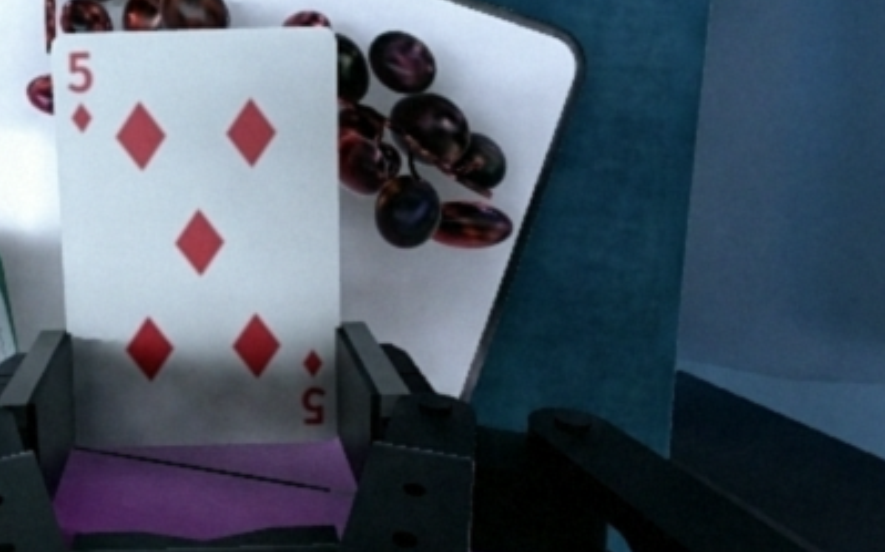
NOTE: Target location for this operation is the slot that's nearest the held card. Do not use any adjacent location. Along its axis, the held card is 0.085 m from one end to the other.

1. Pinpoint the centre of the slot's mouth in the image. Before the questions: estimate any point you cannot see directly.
(202, 468)

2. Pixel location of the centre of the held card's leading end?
(207, 444)

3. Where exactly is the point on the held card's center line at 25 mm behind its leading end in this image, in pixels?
(203, 328)

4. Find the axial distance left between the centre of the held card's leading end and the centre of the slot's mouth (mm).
8.2

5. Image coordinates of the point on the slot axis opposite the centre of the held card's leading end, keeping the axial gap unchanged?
(208, 432)

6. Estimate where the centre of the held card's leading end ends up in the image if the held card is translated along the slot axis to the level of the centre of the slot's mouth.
(200, 482)

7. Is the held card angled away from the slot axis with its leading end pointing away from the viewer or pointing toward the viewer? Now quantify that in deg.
4° away

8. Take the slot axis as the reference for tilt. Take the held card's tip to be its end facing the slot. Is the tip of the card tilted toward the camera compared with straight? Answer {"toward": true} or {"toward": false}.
{"toward": false}

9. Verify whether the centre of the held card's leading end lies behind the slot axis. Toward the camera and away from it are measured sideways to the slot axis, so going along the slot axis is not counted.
No

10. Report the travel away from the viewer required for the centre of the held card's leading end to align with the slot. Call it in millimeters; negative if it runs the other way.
6.8

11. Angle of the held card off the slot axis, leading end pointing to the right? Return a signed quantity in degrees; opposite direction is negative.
11

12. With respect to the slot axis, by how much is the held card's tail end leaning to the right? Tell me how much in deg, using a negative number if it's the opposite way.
-11

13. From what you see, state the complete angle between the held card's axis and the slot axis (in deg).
12
